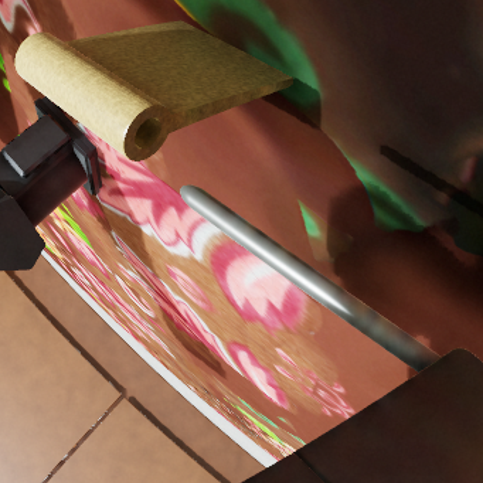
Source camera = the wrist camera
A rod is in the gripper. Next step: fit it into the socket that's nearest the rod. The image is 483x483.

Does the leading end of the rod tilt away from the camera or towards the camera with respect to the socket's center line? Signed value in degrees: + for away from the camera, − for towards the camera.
0
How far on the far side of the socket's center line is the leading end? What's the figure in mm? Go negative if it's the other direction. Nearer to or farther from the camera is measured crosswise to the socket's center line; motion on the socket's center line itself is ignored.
-6.6
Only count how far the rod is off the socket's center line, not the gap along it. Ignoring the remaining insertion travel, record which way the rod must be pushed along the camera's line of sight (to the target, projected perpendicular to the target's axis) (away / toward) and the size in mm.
Away, 6.6 mm
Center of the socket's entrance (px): (148, 133)
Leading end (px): (182, 188)
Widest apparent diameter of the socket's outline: 35 px
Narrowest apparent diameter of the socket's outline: 21 px
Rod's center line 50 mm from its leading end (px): (384, 333)
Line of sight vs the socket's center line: 52°
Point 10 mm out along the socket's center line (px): (176, 153)
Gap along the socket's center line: 21.0 mm
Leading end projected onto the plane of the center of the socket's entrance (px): (120, 142)
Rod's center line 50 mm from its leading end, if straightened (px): (385, 331)
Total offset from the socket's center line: 8.5 mm
